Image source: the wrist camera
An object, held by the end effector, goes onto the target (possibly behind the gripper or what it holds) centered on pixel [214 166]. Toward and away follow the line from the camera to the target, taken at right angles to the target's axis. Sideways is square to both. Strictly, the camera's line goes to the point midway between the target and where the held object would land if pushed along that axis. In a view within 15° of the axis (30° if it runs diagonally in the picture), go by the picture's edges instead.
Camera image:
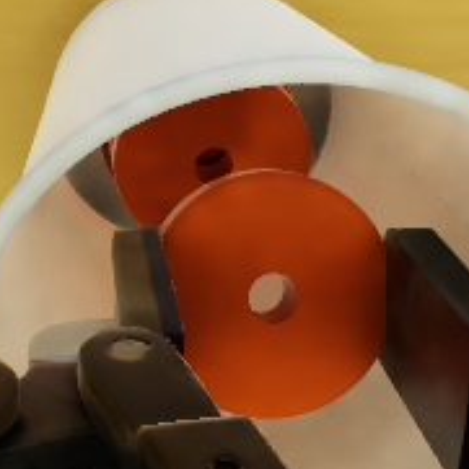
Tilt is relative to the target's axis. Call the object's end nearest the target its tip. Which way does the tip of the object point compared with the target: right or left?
Left
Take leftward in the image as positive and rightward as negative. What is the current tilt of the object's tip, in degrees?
9°
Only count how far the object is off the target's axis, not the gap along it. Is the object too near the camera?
No
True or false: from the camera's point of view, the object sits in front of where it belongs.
False
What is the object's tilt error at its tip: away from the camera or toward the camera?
The tip is off by 19° away from the camera.
